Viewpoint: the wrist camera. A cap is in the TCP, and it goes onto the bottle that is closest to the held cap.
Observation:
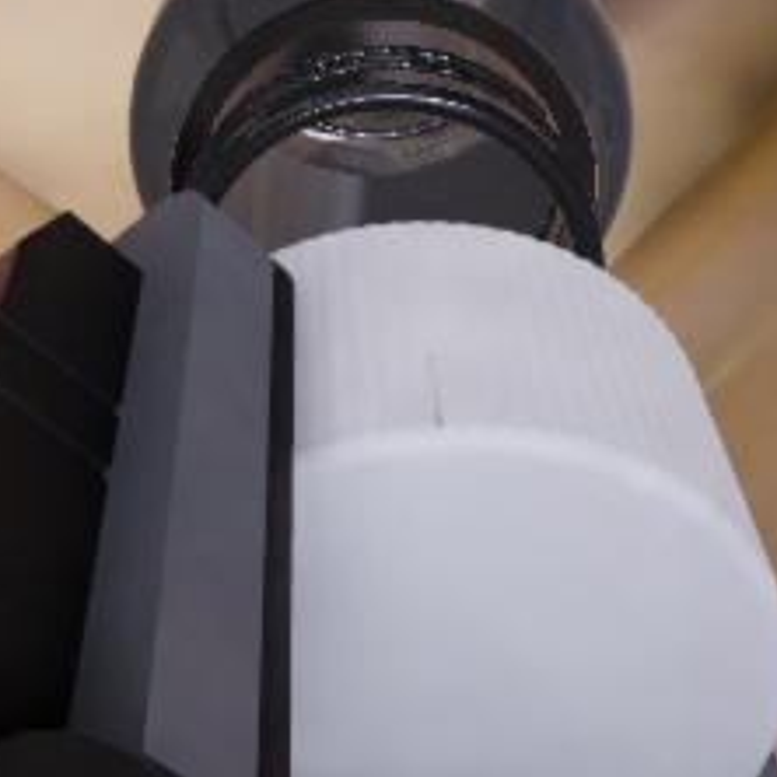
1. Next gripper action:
Tilt the cap's tail end 3 degrees to the left and 6 degrees toward the viewer, pivoting on its leading end. Move the cap 0.7 mm to the left and 0.6 mm toward the viewer. Then push it straight on.
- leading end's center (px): [408, 479]
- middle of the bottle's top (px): [388, 293]
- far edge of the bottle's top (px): [397, 480]
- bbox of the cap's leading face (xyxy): [101, 221, 707, 695]
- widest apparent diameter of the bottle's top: 439 px
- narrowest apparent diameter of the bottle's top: 387 px
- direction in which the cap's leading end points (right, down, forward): [-0.09, -0.47, 0.88]
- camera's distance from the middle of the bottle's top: 11.4 cm
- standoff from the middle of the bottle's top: 22.9 mm
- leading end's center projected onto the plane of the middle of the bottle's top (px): [398, 300]
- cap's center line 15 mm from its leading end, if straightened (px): [417, 648]
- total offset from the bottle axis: 1.0 mm
